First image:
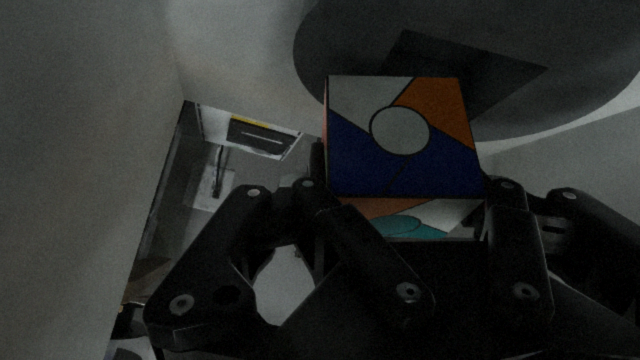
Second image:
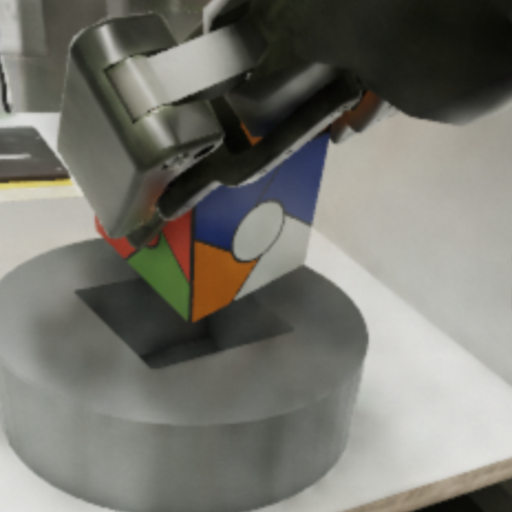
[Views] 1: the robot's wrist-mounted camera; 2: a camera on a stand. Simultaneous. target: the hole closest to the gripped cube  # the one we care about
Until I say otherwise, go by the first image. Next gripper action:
Swing the gripped cube's tail end 13 deg left and 12 deg away from the camera, pivoting on its leading end. Roll it 8 deg clockwise, as seen from its tail end. Shift the gripped cube 25.7 mm right and 13.4 mm towards the camera. Then push it straight in.
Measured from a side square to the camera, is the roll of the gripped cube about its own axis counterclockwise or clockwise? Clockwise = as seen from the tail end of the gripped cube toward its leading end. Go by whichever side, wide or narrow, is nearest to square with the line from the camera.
Clockwise
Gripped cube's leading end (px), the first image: [380, 116]
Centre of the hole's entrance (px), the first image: [440, 85]
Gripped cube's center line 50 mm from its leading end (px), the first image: [389, 209]
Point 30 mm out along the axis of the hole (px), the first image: [433, 147]
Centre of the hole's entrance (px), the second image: [184, 310]
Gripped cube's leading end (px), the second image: [202, 248]
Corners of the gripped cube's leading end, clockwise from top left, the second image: [94, 230], [213, 180], [306, 264], [190, 325]
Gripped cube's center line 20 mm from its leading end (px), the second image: [204, 204]
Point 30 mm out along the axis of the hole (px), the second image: [185, 230]
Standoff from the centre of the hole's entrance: 11.8 mm
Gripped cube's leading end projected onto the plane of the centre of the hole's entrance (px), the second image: [201, 276]
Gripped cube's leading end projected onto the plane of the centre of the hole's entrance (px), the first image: [383, 95]
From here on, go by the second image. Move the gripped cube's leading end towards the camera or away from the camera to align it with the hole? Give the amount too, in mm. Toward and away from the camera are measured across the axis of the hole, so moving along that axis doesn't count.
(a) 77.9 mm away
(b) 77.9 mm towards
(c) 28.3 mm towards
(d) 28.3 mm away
c
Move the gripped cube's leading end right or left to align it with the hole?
Left
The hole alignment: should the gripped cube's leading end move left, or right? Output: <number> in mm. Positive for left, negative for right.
6.2
